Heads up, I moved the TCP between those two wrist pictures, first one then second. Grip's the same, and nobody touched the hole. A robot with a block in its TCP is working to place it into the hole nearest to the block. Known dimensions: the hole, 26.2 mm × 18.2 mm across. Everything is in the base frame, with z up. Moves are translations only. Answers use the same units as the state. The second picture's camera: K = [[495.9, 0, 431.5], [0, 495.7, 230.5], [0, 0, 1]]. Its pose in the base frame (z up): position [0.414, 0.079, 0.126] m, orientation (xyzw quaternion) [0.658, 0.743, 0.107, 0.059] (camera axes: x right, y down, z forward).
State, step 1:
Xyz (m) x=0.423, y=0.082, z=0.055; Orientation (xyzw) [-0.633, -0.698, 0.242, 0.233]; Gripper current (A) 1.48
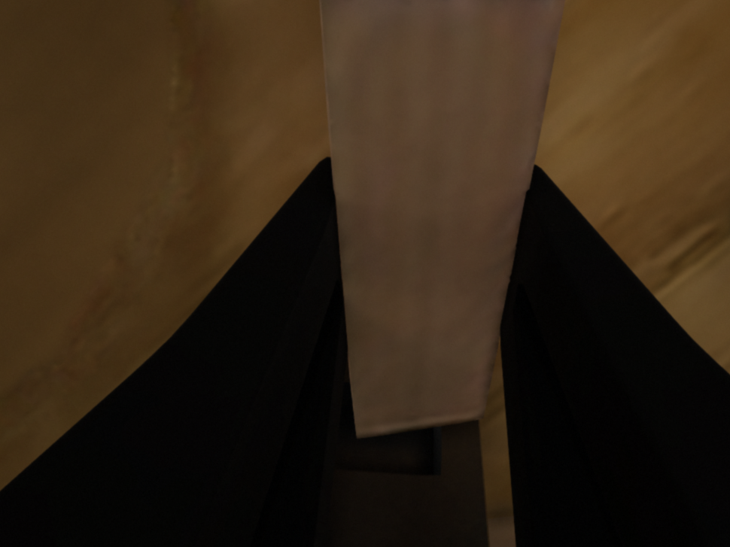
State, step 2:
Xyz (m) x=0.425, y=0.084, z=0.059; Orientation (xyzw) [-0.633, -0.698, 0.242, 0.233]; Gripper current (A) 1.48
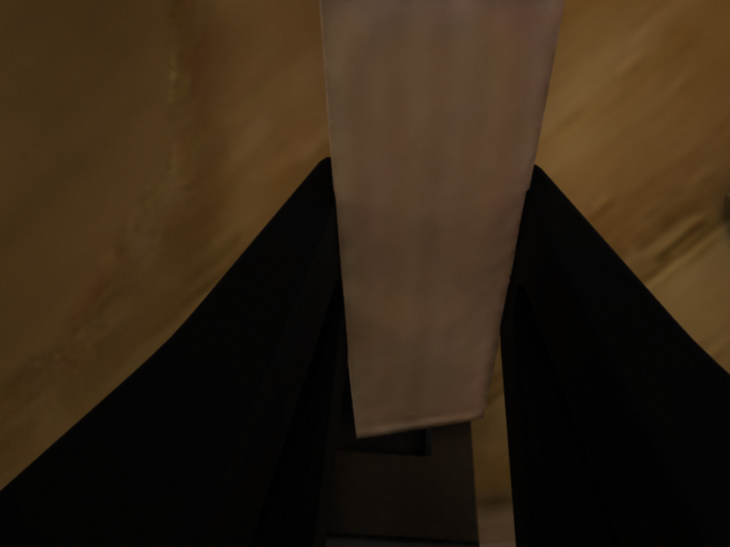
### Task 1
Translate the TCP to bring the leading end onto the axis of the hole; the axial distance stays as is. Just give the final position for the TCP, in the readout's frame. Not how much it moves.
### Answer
x=0.423, y=0.076, z=0.054

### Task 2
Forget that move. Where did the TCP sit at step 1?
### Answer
x=0.423, y=0.082, z=0.055
